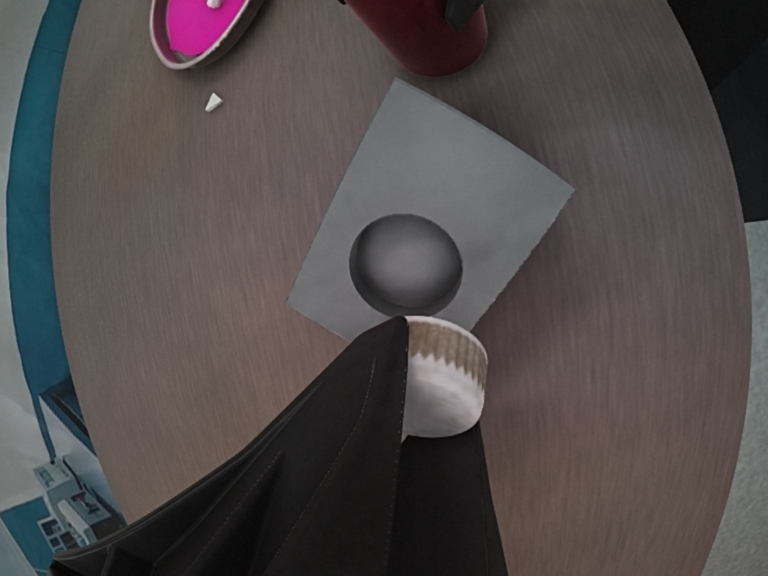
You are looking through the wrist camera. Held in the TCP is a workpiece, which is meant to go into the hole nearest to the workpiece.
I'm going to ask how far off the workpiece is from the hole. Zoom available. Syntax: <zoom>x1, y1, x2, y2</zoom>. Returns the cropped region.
<zoom>300, 110, 630, 440</zoom>
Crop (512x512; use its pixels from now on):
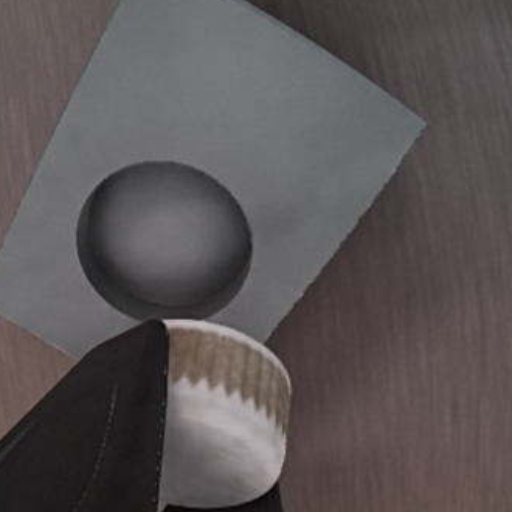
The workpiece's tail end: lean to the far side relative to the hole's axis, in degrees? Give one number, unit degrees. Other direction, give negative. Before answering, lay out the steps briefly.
If it were straight, the workpiece would be seen about 37° from end-on
It's seen about 54° from end-on
Its tail end leans 54 - 37 = 17° to the far side, so its leading end points to the near side
Answer: 17
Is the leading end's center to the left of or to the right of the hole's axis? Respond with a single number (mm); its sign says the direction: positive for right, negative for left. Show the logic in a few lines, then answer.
Leading end at [194, 384], hole at [162, 248]
Gap along the axis ≈ 31.1 mm
Pushed straight in, it lands at [211, 293]
Its miss has a component of 60.3 px right
Scale that way ≈ 4.94 px/mm
Offset = 60.3 / 4.94 = 12.2 mm
Answer: 12.2
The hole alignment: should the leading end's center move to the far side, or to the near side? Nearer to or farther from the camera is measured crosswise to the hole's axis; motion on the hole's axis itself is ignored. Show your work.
Leading end at [194, 384], hole at [162, 248]
Gap along the axis ≈ 31.1 mm
Pushed straight in, it lands at [211, 293]
Its miss has a component of 29.9 px to the far side
Scale that way ≈ 4.44 px/mm
Offset = 29.9 / 4.44 = 6.7 mm
Answer: near side
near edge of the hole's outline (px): [183, 164]
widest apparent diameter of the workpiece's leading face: 191 px
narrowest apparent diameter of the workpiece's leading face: 113 px
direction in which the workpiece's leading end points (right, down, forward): [0.23, -0.67, 0.70]
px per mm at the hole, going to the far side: 4.5
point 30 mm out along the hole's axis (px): [130, 324]
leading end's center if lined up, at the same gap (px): [129, 327]
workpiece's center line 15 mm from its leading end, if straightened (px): [181, 448]
